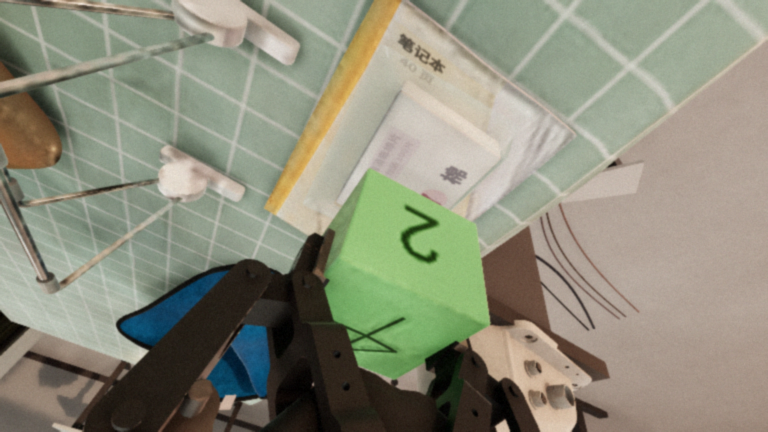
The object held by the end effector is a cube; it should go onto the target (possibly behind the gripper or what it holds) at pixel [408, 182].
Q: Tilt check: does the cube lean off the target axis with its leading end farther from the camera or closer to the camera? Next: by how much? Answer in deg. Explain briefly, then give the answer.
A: Leading end at [390, 235]
50 mm back along its center line: [377, 305]
If it were straight, that would be at [373, 309]
The difference has a component of 4.6 px closer to the camera
At about 1.05 px/mm, that's 4.6 / 1.05 = 4.4 mm
Its back end leans asin(4.4 / 50) = 5° that way, so its leading end points farther from the camera
Answer: Farther, 5°
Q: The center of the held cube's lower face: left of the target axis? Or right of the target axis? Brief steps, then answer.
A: Leading end at [390, 235], target at [408, 182]
Gap along the axis ≈ 46.3 mm
Pushed straight on, it lands at [401, 187]
Its miss has a component of 6.0 px left
Scale that way ≈ 1.44 px/mm
Offset = 6.0 / 1.44 = 4.2 mm
Answer: Left
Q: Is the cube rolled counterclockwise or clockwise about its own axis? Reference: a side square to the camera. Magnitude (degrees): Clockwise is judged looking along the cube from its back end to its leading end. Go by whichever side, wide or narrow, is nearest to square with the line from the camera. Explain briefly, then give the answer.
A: Across its leading end, its midline runs from [340, 207] to [435, 260]
Square to the camera, that would run from [334, 225] to [446, 245]
So it's rolled about 25° clockwise
Answer: Clockwise, 25°
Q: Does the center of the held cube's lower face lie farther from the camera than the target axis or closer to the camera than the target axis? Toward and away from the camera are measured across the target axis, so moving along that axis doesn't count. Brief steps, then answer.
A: Leading end at [390, 235], target at [408, 182]
Gap along the axis ≈ 46.3 mm
Pushed straight on, it lands at [401, 187]
Its miss has a component of 6.4 px farther from the camera
Scale that way ≈ 1.13 px/mm
Offset = 6.4 / 1.13 = 5.7 mm
Answer: Farther
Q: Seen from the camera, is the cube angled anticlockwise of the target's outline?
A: No
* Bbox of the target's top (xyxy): [328, 81, 513, 248]
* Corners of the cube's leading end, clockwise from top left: [372, 161], [476, 224], [402, 288], [315, 244]
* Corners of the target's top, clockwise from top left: [398, 81], [513, 153], [415, 248], [328, 204]
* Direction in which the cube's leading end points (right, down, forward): [0.13, -0.63, 0.77]
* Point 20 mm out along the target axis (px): [404, 201]
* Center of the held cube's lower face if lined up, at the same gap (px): [398, 230]
